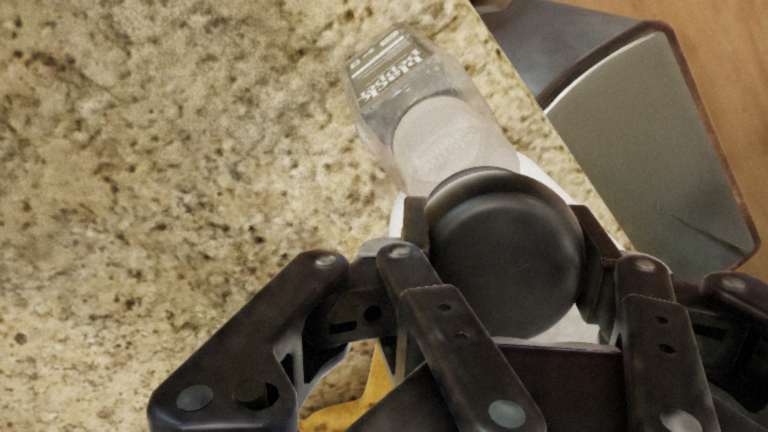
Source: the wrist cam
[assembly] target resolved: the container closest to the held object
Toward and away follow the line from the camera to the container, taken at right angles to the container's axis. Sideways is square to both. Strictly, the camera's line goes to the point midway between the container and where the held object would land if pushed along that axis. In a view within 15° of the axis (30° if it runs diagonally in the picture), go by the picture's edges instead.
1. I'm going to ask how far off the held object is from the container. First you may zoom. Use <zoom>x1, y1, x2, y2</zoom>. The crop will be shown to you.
<zoom>280, 20, 620, 360</zoom>
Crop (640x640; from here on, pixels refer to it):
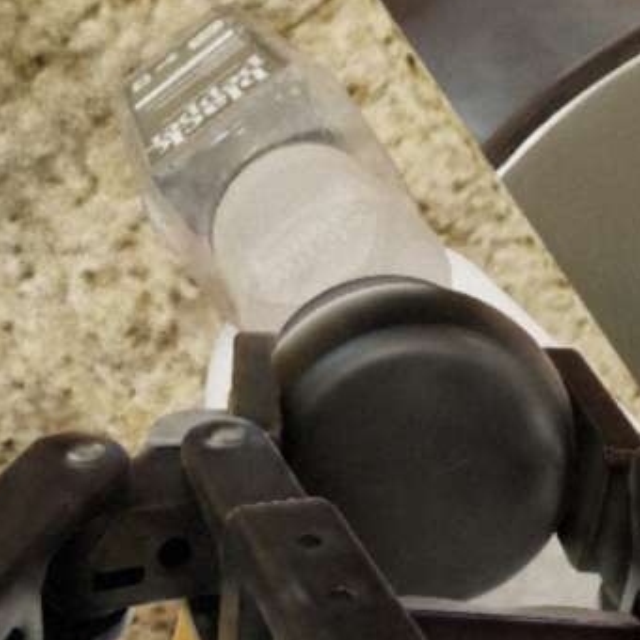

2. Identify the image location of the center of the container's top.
[349, 302]

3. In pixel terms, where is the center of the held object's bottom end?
[382, 397]

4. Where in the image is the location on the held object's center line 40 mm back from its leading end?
[416, 472]

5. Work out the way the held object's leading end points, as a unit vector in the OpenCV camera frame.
[0.06, -0.26, 0.96]

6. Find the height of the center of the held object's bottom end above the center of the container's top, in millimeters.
12 mm

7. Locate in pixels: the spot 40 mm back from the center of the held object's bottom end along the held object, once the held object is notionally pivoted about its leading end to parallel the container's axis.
[462, 520]

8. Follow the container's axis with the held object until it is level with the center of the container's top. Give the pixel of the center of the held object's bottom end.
[363, 368]

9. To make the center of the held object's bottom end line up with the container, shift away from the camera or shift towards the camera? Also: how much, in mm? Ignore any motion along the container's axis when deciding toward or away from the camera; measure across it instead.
Towards, 14 mm

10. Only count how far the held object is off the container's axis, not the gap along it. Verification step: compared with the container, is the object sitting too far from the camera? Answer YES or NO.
YES

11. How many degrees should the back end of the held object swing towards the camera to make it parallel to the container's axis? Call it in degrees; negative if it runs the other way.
-16

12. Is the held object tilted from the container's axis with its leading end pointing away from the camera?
Yes
